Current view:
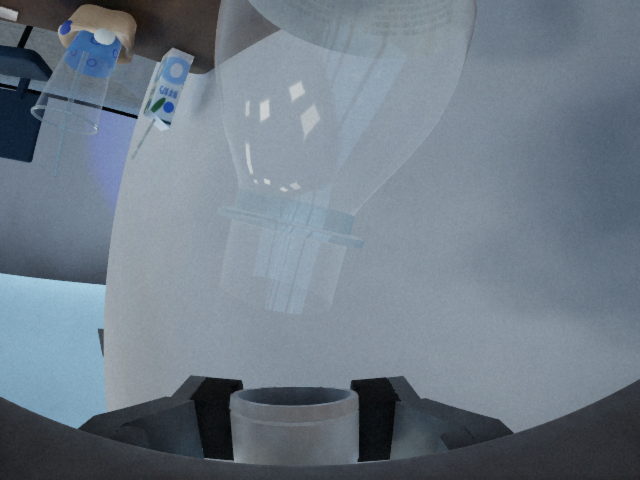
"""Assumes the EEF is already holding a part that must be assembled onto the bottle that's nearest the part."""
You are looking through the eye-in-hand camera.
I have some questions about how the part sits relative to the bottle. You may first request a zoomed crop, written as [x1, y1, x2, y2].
[200, 110, 570, 480]
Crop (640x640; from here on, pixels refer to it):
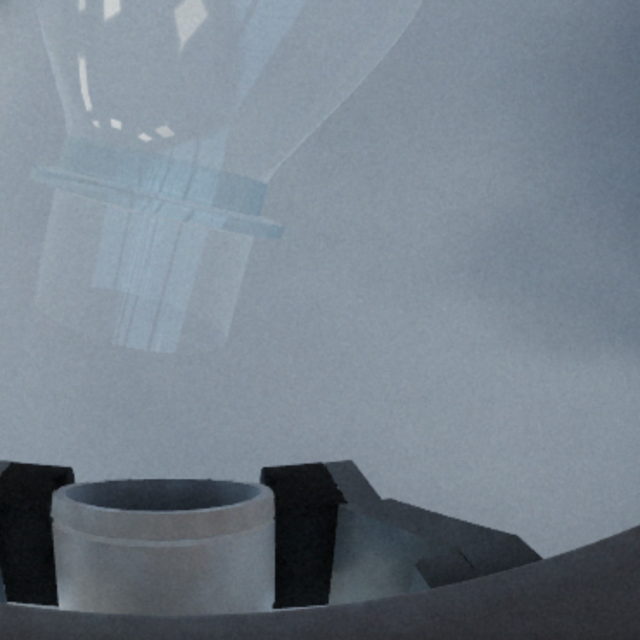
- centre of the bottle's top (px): x=155, y=209
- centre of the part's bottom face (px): x=162, y=492
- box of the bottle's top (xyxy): [30, 180, 279, 242]
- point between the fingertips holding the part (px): x=167, y=503
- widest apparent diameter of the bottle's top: 256 px
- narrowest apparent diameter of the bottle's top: 18 px
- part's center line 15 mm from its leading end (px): x=165, y=589
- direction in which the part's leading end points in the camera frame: [-0.02, -0.95, 0.32]
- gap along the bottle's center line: 38.1 mm
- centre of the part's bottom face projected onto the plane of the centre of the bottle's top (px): x=230, y=229
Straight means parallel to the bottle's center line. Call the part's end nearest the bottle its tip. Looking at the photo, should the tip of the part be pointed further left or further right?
It should be pointed further right.
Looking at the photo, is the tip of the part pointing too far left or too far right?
It's pointing too far left.
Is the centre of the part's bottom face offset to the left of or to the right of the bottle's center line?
right
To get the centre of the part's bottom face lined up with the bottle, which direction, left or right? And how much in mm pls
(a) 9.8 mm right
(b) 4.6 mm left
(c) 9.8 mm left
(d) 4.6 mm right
c
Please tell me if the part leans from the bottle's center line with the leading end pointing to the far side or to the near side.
far side
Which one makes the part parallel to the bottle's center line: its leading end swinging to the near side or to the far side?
near side
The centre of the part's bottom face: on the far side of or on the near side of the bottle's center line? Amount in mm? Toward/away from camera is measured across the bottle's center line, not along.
Unclear from this view: probably between 9.0 mm to the near side and 1.0 mm to the far side. I'd look again from closer, or from another side.
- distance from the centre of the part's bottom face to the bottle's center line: 10.3 mm
